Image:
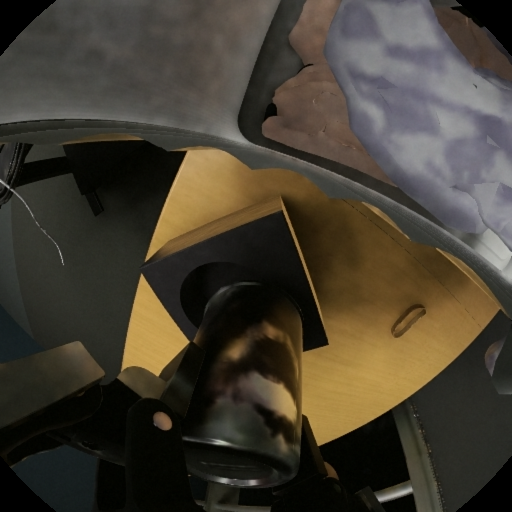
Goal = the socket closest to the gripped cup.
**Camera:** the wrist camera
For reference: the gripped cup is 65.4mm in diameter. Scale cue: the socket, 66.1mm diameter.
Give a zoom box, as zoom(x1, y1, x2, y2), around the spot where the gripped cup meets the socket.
zoom(70, 202, 380, 512)
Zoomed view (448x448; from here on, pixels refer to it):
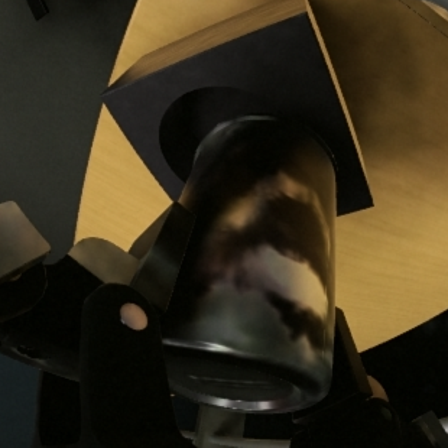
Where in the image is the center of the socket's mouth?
(227, 152)
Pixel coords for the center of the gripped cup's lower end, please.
(264, 181)
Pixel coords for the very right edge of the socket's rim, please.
(299, 166)
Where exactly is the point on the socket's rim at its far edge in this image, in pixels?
(220, 200)
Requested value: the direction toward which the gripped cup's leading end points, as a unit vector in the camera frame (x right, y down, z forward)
[0.10, -0.28, 0.96]
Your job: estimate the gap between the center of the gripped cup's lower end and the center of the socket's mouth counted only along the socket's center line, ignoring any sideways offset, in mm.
8.3 mm
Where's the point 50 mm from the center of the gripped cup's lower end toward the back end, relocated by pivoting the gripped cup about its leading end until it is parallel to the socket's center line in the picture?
(252, 280)
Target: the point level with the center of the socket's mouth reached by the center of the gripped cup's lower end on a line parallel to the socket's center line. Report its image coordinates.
(266, 168)
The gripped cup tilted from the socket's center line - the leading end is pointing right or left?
right
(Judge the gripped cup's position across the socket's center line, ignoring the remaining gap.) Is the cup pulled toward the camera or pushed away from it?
pushed
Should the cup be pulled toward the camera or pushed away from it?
pulled
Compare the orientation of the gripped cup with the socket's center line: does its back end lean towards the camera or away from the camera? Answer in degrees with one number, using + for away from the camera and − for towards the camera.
-8
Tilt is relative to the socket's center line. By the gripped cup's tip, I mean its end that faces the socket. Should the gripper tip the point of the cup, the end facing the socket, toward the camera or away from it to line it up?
Toward the camera
